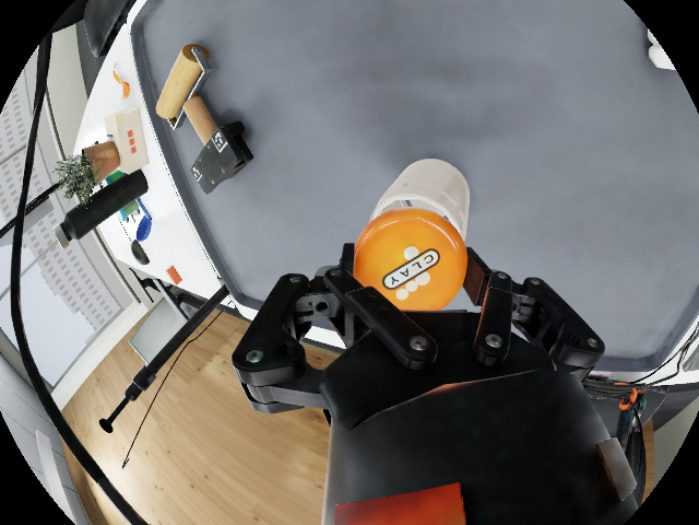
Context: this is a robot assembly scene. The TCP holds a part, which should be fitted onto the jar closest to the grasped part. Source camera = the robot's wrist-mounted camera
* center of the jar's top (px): [413, 239]
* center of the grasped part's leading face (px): [408, 262]
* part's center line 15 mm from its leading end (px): [413, 271]
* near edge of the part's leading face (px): [424, 207]
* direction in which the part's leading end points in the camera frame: [0.04, -0.36, 0.93]
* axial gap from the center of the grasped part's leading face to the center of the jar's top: 18.9 mm
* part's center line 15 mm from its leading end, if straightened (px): [402, 277]
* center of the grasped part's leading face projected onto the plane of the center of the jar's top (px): [415, 246]
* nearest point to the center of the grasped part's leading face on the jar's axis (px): [406, 255]
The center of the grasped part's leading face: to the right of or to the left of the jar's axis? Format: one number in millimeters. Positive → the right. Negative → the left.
2.9
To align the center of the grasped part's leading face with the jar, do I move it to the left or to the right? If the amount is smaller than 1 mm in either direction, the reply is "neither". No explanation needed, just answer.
left
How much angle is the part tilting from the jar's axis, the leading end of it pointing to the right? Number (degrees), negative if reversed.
-16.9
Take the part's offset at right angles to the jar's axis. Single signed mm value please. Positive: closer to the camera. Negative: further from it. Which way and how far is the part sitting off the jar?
-4.5
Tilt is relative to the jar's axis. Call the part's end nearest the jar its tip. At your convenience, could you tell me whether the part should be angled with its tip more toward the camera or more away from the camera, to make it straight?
Toward
